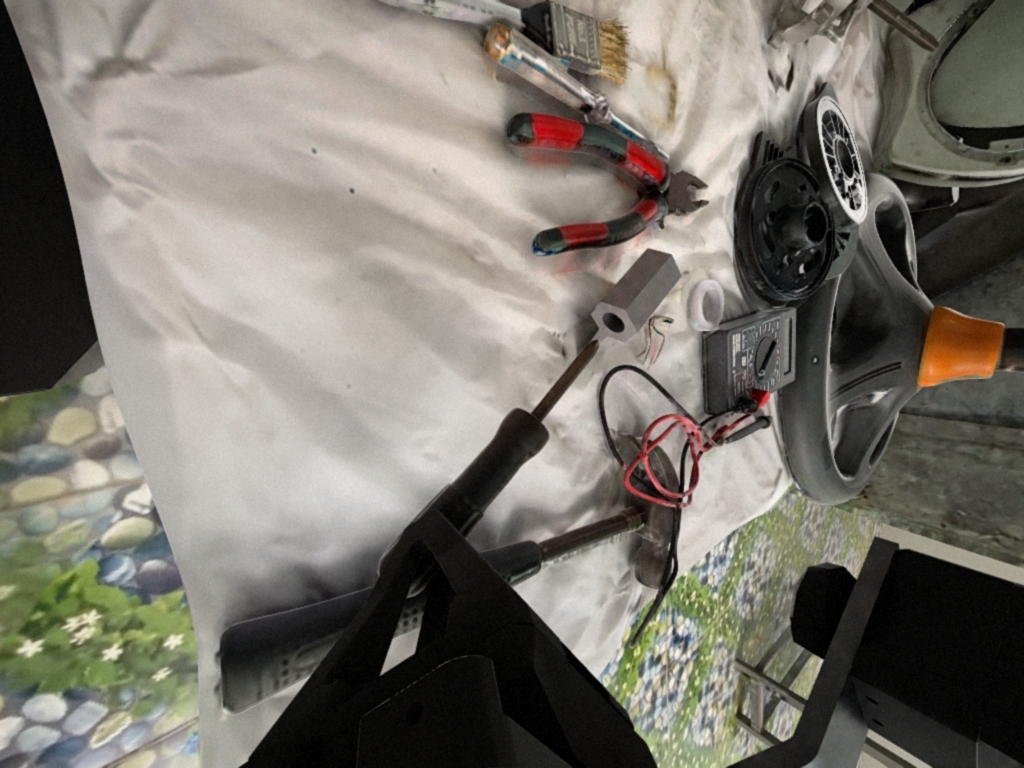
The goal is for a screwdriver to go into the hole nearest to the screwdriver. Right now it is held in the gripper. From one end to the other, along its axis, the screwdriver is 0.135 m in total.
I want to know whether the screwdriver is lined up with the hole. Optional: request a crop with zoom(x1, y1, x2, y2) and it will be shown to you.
zoom(560, 290, 660, 390)
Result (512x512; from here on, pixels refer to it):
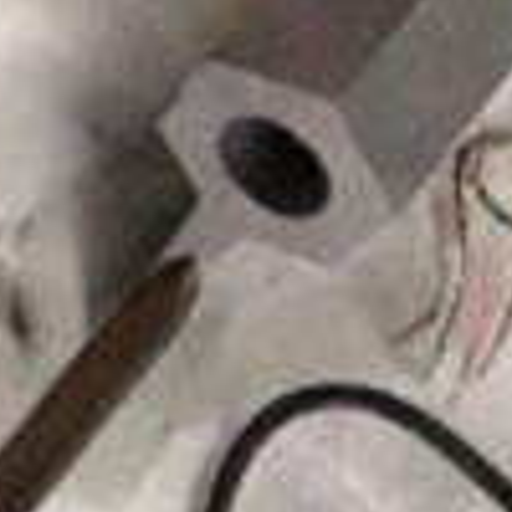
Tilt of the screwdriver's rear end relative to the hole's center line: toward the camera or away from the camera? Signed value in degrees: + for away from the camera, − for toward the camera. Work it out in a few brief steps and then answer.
Leading end at (196, 257)
20 mm back along its center line: (66, 411)
If it were straight, that would be at (72, 406)
The difference has a component of 8.6 px away from the camera
At about 5.53 px/mm, that's 8.6 / 5.53 = 1.6 mm
Its rear end leans asin(1.6 / 20) = 5° that way, so its leading end points toward the camera
So: +5
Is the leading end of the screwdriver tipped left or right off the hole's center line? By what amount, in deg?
0°
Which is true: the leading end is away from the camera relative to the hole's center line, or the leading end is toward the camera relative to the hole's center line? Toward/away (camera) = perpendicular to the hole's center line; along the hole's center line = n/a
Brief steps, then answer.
Leading end at (196, 257), hole at (272, 167)
Gap along the axis ≈ 15.9 mm
Pushed straight in, it lands at (288, 147)
Its miss has a component of 25.5 px toward the camera
Scale that way ≈ 6.64 px/mm
Offset = 25.5 / 6.64 = 3.8 mm
So: Toward
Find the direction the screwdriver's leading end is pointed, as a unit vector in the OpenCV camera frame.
[0.64, -0.71, 0.30]
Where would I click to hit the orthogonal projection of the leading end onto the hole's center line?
(181, 276)
